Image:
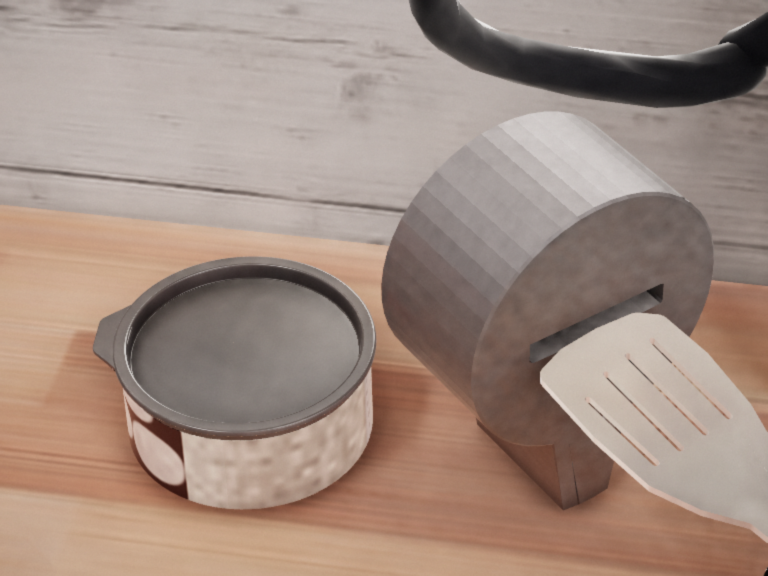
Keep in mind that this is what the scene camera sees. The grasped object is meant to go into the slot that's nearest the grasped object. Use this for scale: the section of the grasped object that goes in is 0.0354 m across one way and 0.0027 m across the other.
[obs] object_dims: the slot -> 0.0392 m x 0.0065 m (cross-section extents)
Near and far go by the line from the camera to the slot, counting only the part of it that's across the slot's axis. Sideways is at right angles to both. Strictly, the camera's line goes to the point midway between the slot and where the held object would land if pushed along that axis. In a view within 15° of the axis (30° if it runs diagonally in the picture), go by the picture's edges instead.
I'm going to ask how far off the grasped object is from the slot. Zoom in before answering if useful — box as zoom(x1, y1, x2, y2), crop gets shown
zoom(338, 100, 768, 530)
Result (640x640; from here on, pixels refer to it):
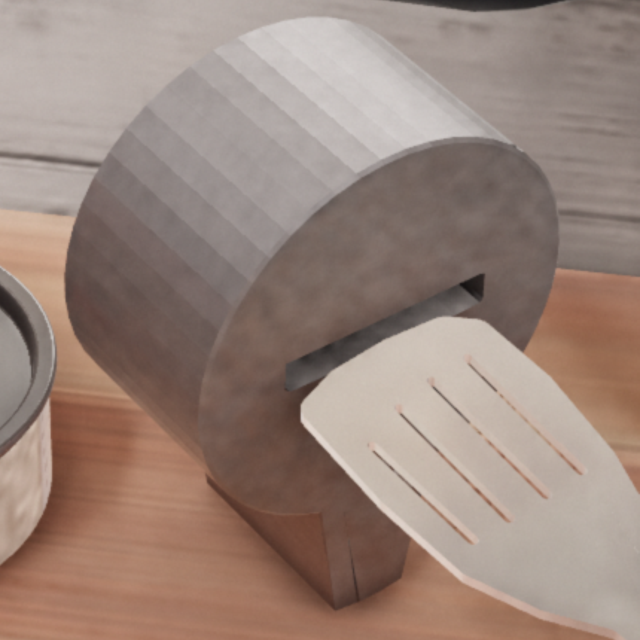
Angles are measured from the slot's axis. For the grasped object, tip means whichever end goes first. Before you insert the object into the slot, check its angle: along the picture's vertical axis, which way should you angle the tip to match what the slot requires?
Down
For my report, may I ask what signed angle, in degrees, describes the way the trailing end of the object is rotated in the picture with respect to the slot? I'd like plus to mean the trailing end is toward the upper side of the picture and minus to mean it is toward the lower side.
-2°
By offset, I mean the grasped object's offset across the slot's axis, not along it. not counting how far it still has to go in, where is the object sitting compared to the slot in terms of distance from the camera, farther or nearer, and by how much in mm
nearer, 6.3 mm
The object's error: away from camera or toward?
Toward the camera.
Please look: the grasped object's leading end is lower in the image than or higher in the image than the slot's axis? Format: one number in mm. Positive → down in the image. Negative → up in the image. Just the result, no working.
+3.5
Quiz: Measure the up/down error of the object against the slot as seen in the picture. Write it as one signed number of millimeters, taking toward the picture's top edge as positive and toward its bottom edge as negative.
-3.5 mm
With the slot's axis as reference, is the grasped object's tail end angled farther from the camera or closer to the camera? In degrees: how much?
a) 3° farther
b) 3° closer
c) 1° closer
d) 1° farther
a
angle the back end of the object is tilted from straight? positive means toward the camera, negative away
-3°
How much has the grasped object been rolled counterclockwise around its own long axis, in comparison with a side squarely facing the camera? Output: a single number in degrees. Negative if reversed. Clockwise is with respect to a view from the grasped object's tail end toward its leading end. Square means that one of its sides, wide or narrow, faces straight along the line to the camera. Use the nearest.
-28
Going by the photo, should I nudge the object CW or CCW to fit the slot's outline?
Nudge it 6° CW.
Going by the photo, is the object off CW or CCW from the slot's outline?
It's off 6° CCW.
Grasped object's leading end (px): (372, 350)
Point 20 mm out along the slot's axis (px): (464, 403)
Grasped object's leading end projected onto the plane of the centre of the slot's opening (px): (353, 333)
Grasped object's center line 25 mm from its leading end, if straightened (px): (472, 441)
